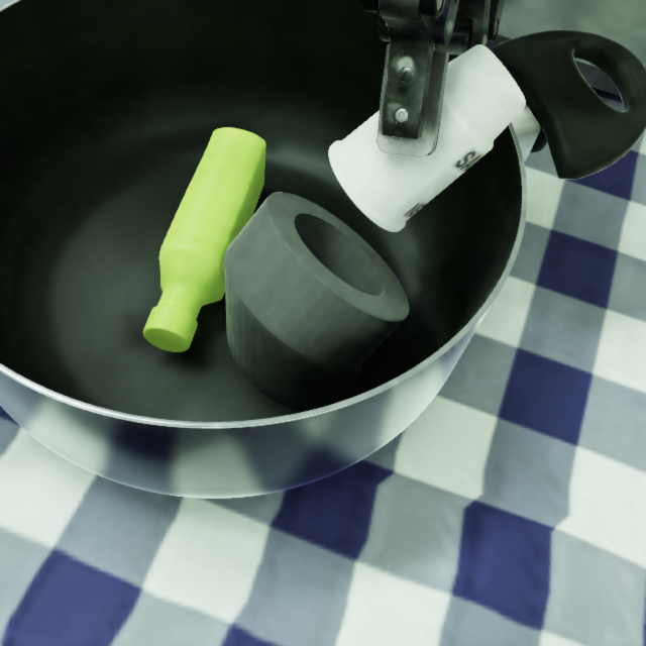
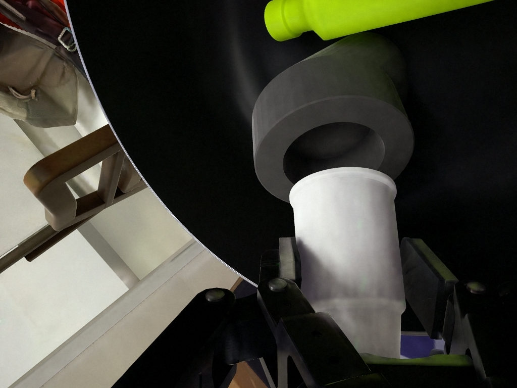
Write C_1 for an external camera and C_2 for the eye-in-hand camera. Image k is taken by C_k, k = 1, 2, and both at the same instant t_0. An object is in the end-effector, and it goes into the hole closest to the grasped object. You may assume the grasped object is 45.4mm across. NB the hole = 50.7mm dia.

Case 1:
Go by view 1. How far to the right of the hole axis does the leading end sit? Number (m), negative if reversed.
-0.0101

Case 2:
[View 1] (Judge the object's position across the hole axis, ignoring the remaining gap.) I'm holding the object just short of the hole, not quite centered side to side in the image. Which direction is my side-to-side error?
Leftward.

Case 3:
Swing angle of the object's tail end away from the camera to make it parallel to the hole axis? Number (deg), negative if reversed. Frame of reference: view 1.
+6

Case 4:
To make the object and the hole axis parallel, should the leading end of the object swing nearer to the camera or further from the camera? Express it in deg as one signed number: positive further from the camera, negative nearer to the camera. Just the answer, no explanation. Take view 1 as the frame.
-6

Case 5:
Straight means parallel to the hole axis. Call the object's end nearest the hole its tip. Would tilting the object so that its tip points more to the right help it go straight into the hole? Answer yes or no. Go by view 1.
yes
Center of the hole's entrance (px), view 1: (340,253)
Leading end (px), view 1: (366,188)
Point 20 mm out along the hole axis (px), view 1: (370,219)
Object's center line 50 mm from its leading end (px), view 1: (462,108)
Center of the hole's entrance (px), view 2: (333,160)
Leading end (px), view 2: (341,193)
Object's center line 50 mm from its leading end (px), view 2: (352,310)
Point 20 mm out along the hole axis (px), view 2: (340,191)
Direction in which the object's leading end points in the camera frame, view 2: [0.01, -0.88, 0.47]
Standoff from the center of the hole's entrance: 0.0291 m
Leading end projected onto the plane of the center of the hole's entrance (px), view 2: (330,146)
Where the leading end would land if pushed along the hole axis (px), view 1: (323,238)
